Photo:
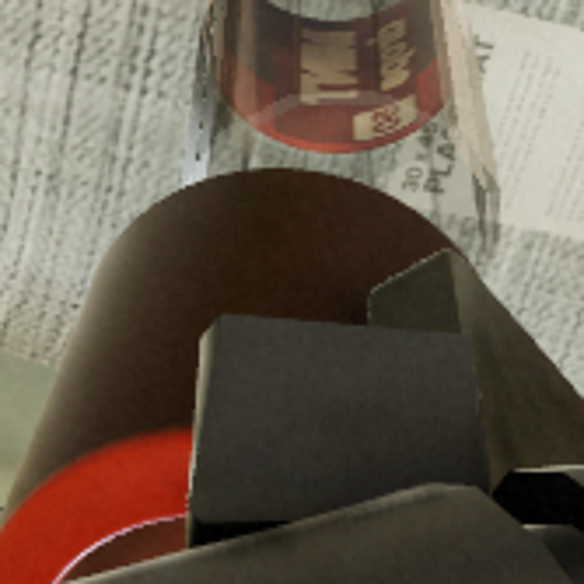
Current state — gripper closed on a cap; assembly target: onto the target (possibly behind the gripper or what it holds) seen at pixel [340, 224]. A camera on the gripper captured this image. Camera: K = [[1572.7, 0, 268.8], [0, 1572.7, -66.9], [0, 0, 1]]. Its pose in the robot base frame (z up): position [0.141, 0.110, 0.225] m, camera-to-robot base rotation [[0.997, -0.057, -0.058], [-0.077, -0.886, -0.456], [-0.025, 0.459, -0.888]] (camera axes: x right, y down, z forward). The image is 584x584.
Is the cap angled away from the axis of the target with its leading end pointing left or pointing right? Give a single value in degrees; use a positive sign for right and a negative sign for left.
5

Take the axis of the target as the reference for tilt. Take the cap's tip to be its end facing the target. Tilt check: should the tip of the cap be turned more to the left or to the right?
left

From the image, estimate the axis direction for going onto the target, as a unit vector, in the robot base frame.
[0.00, 0.00, -1.00]
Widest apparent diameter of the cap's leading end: 431 px
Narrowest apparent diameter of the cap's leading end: 368 px
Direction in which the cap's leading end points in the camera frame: [0.12, -0.30, 0.95]

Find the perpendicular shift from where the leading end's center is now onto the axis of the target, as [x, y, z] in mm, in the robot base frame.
[4.6, -1.2, 0.0]

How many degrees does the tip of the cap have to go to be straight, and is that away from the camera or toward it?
10°, toward the camera

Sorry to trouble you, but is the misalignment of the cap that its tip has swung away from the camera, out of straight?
Yes

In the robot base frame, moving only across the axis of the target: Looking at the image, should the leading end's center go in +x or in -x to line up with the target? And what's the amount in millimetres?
5 mm +x
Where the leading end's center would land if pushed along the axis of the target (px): [294, 217]

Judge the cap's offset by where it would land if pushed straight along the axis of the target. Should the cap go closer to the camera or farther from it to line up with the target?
Farther

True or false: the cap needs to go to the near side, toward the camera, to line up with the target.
False
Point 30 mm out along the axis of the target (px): [345, 445]

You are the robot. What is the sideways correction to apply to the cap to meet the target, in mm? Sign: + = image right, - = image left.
+5 mm
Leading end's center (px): [291, 361]
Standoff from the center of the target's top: 21 mm
